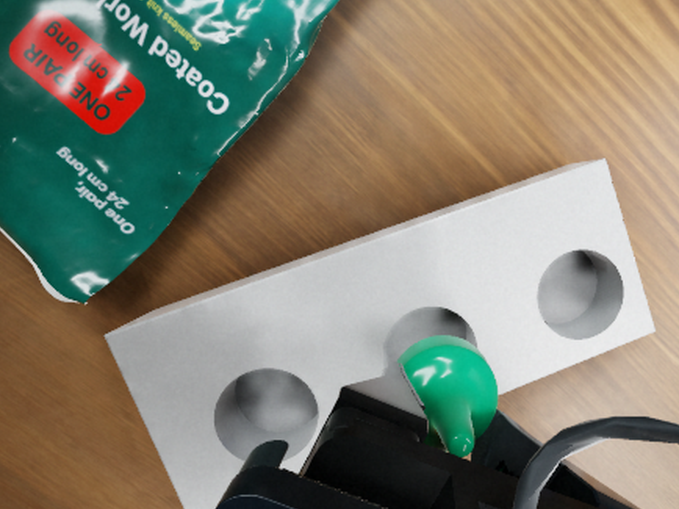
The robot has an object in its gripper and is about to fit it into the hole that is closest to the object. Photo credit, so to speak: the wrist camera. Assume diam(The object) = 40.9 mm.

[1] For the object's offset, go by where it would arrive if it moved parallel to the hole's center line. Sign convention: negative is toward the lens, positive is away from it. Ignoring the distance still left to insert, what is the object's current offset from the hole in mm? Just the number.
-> 6.1
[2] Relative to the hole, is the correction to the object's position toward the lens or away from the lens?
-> Toward the lens
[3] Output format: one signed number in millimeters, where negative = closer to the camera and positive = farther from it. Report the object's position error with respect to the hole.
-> 6.1
